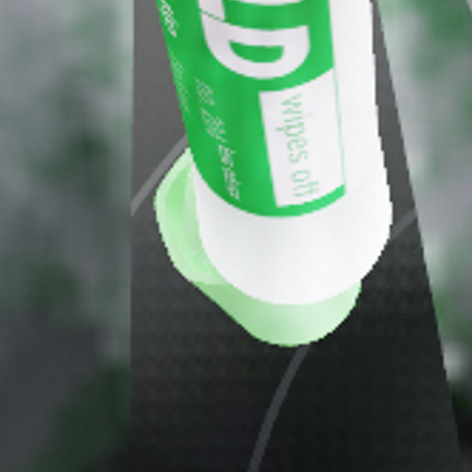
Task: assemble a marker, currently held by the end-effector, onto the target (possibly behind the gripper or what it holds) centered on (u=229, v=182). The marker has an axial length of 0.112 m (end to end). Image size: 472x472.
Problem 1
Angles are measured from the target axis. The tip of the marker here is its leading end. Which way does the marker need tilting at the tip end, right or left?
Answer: Right
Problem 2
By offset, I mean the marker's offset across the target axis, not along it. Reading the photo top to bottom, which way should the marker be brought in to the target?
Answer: Toward the top
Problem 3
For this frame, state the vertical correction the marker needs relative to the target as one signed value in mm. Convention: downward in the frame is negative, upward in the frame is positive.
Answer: +5.6 mm
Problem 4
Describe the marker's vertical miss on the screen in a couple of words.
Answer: Too far down
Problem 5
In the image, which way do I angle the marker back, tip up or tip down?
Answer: Tip up
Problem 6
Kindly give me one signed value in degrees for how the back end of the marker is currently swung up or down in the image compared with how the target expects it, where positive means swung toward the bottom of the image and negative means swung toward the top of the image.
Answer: -1.7°
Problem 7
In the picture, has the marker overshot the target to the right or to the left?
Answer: It has overshot to the right.
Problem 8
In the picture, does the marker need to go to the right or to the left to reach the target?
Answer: It needs to go to the left.
